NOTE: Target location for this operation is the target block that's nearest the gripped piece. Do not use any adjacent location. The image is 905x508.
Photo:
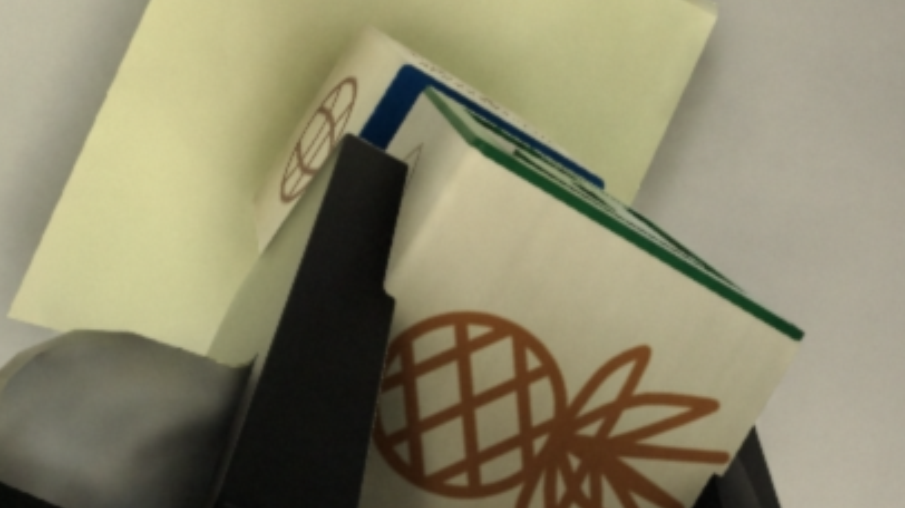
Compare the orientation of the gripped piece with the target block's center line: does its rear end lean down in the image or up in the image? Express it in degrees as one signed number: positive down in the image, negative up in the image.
-6
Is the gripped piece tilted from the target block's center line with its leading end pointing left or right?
Right
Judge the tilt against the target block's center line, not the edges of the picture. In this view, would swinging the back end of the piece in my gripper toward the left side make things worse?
Yes
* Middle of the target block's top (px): (444, 234)
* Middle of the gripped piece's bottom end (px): (471, 278)
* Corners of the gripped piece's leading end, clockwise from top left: (425, 83), (660, 224), (515, 463), (270, 335)
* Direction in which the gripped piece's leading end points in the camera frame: [-0.16, -0.09, 0.98]
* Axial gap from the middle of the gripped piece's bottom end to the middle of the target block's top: 10.8 mm
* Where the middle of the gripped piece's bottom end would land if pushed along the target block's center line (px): (445, 238)
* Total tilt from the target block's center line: 9°
